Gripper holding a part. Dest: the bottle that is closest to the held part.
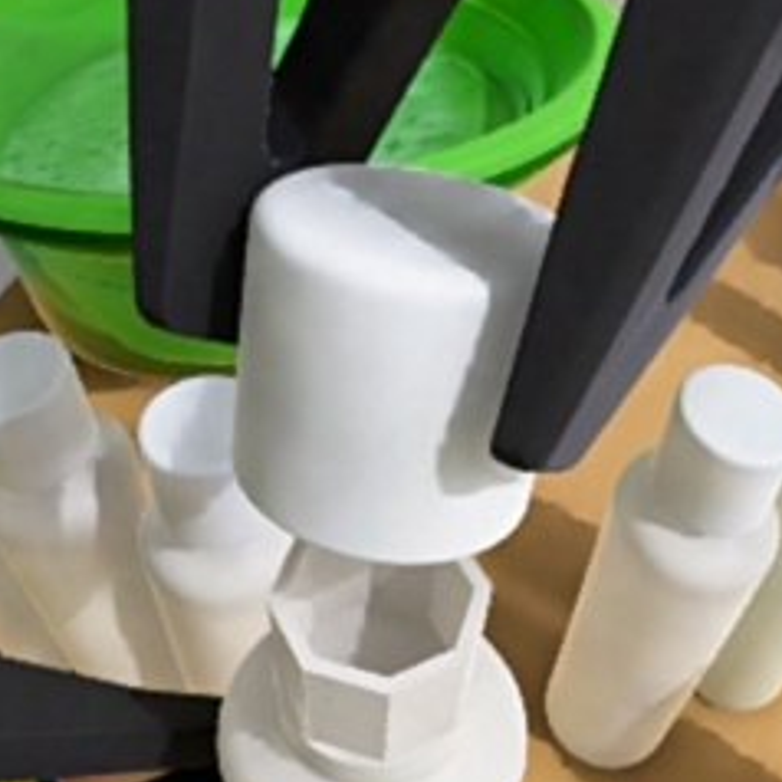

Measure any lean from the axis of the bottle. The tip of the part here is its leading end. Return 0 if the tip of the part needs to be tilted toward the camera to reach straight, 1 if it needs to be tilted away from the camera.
1

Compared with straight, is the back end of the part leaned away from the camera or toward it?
Away from the camera

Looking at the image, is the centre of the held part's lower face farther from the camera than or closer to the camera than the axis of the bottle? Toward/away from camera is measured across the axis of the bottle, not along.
farther

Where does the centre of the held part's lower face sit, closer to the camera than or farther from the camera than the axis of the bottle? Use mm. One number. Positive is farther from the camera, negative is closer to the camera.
6

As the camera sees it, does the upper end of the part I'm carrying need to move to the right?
No

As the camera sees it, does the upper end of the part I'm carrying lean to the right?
Yes
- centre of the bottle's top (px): (378, 592)
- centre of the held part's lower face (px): (380, 467)
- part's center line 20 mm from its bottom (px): (419, 249)
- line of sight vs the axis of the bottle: 33 degrees
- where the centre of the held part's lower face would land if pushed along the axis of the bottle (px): (378, 533)
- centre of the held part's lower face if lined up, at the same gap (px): (380, 529)
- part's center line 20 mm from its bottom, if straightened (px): (384, 282)
